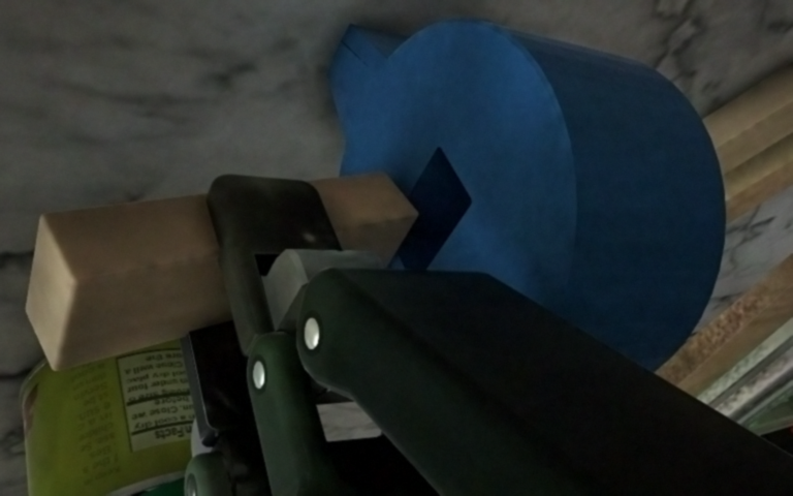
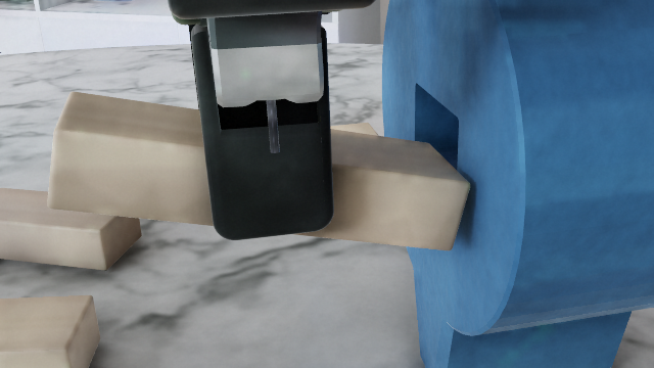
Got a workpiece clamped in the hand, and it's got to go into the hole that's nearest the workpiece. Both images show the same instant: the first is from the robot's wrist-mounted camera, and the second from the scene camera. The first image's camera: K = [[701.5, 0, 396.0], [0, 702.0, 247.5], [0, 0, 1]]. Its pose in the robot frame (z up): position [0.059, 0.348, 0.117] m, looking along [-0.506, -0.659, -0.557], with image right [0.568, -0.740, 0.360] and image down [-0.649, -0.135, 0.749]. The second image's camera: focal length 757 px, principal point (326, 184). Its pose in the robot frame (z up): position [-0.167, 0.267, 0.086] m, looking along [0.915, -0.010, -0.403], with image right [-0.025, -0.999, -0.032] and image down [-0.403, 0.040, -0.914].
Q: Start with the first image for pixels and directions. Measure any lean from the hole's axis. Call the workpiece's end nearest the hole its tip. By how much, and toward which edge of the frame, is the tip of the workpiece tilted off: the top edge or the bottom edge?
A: 10° toward the top edge
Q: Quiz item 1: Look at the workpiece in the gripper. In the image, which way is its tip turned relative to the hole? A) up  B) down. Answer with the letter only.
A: A
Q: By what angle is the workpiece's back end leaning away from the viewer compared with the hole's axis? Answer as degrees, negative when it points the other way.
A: -11
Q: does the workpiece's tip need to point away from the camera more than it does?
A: no
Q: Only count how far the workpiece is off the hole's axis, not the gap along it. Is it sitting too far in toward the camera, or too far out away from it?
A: Too far out away from it
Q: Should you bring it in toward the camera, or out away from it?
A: In toward the camera
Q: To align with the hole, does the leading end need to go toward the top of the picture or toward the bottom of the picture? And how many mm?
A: 3.1 mm up
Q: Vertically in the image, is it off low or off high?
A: Low
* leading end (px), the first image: (380, 229)
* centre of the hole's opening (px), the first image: (426, 217)
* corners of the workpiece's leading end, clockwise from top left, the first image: (384, 169), (421, 213), (376, 285), (344, 243)
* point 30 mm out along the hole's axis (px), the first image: (304, 212)
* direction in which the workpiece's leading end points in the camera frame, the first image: [0.71, -0.16, 0.68]
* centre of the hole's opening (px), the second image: (434, 137)
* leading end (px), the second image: (441, 194)
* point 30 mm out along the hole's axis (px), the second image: (299, 151)
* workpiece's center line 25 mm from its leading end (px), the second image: (325, 179)
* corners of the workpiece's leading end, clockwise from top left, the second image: (430, 142), (473, 183), (453, 252), (414, 203)
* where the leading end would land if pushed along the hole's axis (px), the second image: (453, 192)
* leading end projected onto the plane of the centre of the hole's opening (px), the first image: (390, 229)
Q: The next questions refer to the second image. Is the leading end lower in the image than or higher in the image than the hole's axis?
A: lower
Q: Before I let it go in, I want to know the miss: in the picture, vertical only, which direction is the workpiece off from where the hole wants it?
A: Down
